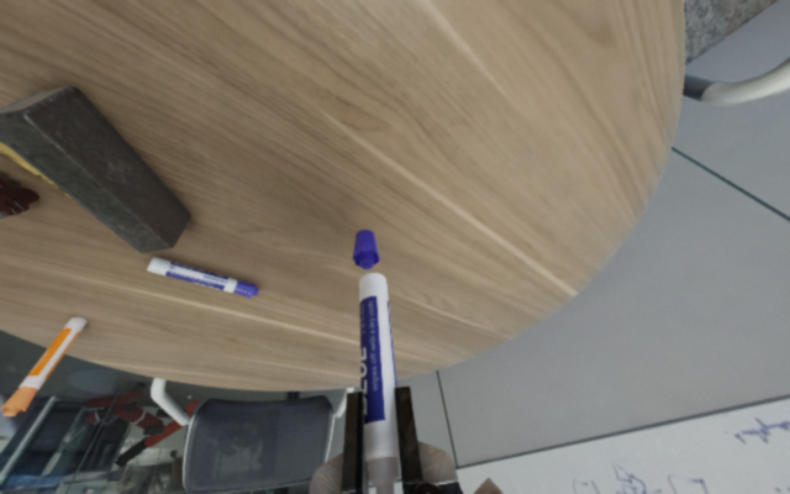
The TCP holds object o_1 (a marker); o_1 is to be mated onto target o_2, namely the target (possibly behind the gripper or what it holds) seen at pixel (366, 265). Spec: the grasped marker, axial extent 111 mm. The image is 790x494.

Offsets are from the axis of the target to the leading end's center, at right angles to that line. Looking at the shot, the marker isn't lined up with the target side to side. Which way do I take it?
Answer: Left

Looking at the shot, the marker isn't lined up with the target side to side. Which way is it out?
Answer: Right

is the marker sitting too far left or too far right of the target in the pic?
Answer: too far right

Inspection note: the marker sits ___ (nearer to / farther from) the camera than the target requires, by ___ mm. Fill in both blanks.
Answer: Nearer to, 6.2 mm

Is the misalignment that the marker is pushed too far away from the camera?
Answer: No
